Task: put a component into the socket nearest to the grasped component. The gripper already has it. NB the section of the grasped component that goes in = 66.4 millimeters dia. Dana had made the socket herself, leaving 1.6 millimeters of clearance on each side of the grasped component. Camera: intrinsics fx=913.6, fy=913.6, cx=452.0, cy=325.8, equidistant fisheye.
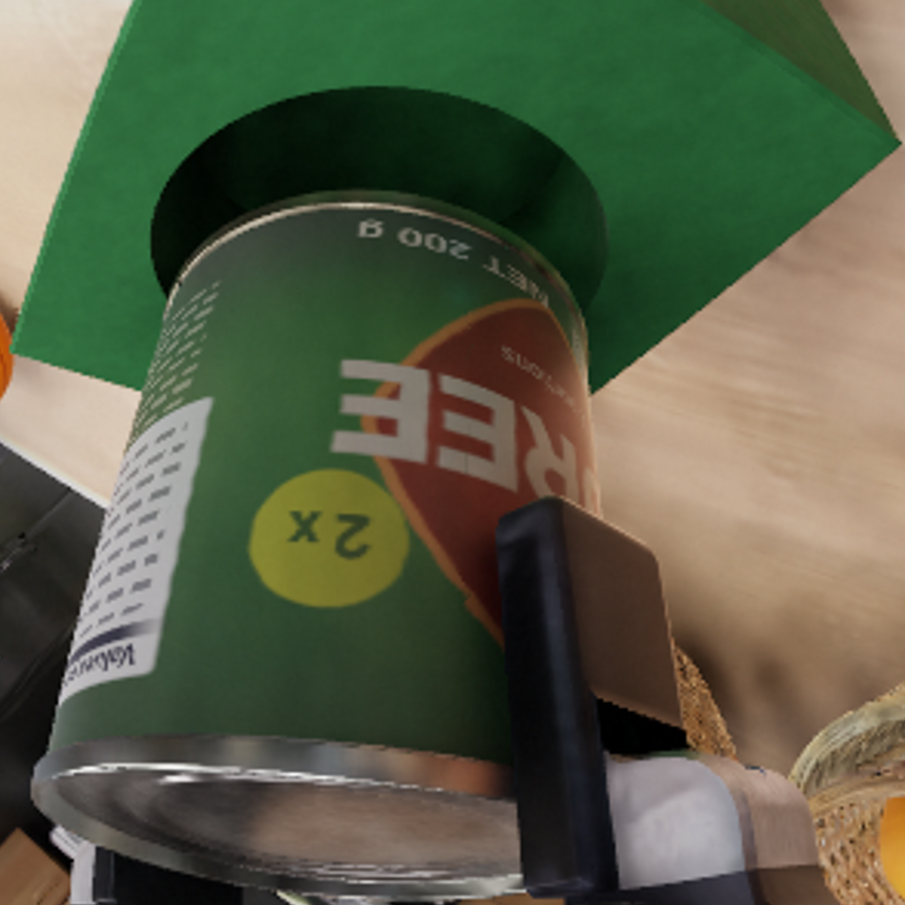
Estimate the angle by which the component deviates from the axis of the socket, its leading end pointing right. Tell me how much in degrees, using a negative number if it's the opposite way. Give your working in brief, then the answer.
Leading end at (373, 358)
50 mm back along its center line: (346, 656)
If it were straight, that would be at (374, 673)
The difference has a component of 26.9 px left
At about 7.9 px/mm, that's 26.9 / 7.9 = 3.4 mm
Its rear end leans asin(3.4 / 50) = 4° that way, so its leading end points right
Answer: 4
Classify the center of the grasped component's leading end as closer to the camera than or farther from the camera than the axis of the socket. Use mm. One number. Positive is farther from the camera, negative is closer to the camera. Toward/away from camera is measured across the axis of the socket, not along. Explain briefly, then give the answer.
Leading end at (373, 358), socket at (379, 269)
Gap along the axis ≈ 7.8 mm
Pushed straight in, it lands at (374, 318)
Its miss has a component of 49.3 px farther from the camera
Scale that way ≈ 4.05 px/mm
Offset = 49.3 / 4.05 = 12.2 mm
Answer: 12.2
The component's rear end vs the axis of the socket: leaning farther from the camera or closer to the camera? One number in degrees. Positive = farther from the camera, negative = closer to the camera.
-7
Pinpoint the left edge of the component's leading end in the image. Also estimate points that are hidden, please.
(168, 346)
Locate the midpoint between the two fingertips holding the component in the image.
(343, 568)
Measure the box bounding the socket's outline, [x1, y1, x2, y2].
[150, 86, 607, 394]
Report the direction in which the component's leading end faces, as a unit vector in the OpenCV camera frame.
[0.02, -0.71, 0.70]
